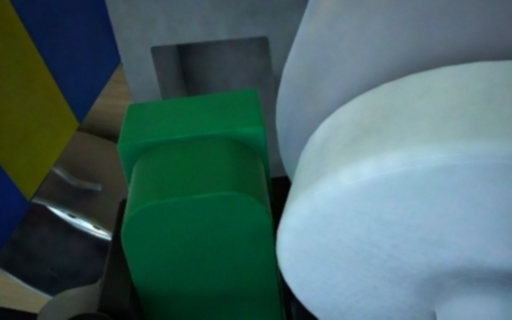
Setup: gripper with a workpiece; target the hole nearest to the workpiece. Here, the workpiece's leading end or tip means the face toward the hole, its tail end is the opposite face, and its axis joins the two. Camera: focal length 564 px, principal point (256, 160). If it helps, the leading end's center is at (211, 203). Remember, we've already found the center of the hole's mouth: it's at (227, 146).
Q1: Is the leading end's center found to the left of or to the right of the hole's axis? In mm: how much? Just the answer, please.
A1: 1.1 mm right
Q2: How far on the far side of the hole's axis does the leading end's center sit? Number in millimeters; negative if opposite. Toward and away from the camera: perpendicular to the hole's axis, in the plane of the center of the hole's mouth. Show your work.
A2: Leading end at (211, 203), hole at (227, 146)
Gap along the axis ≈ 24.6 mm
Pushed straight in, it lands at (227, 156)
Its miss has a component of 10.3 px to the far side
Scale that way ≈ 2.85 px/mm
Offset = 10.3 / 2.85 = 3.6 mm
So: +3.6
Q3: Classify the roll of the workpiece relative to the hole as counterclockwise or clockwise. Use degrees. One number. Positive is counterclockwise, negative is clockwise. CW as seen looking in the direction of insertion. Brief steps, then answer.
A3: Across its leading end, its midline runs from (152, 211) to (269, 196)
Matched to the hole, that would run from (153, 212) to (269, 194)
So it's rolled about 2° clockwise
So: -2
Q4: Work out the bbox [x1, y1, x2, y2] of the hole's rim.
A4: [149, 35, 293, 234]
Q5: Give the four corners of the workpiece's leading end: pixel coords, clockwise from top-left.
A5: (126, 104), (257, 87), (279, 282), (174, 296)
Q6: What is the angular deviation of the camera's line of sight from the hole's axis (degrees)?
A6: 31
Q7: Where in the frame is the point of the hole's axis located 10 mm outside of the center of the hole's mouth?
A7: (221, 163)
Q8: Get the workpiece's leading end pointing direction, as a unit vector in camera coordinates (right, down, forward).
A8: [-0.08, -0.52, 0.85]
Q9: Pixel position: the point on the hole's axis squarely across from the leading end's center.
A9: (211, 191)
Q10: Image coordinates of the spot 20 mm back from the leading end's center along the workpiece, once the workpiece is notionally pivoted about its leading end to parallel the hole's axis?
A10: (194, 252)
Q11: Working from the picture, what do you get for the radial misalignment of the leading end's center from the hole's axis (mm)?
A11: 3.8
